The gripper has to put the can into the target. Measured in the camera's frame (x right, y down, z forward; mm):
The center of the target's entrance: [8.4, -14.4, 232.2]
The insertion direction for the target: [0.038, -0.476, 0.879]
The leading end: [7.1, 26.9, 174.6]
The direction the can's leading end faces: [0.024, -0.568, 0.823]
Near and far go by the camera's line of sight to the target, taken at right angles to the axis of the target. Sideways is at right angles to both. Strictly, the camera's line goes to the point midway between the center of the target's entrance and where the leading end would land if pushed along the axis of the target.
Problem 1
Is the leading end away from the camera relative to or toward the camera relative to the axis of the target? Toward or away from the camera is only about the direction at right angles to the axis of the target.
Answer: Away

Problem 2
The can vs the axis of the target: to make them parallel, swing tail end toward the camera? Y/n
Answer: Yes

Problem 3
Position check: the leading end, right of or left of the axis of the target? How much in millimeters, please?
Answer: 1.3 mm right

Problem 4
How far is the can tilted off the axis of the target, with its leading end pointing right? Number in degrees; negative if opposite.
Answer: -0.7
